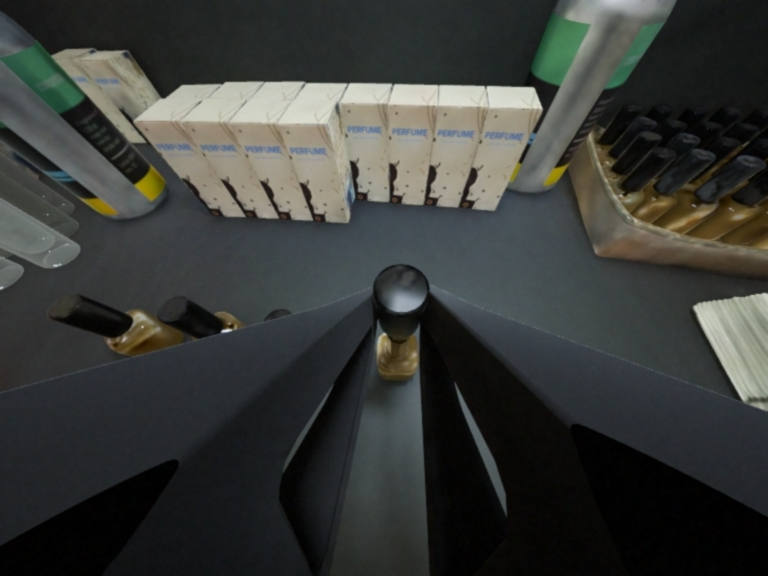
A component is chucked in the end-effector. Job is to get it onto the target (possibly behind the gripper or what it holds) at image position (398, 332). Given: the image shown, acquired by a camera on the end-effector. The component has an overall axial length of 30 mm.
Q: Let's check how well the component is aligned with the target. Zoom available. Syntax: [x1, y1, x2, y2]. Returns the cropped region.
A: [320, 260, 450, 390]
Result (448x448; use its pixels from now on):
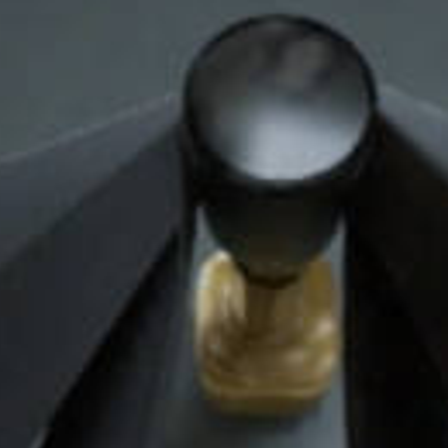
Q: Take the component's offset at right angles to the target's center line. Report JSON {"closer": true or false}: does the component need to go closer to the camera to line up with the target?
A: {"closer": false}
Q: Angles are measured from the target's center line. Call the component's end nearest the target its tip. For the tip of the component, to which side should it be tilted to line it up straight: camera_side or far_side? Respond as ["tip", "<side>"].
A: ["tip", "camera_side"]
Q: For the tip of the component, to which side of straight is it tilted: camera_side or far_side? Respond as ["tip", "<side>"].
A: ["tip", "far_side"]
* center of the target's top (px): (271, 249)
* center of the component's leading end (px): (272, 203)
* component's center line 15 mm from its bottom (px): (275, 158)
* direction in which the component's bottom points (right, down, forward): [0.04, 0.41, 0.91]
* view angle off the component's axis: 16°
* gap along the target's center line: 23.9 mm
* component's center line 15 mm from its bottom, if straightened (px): (276, 140)
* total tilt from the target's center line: 7°
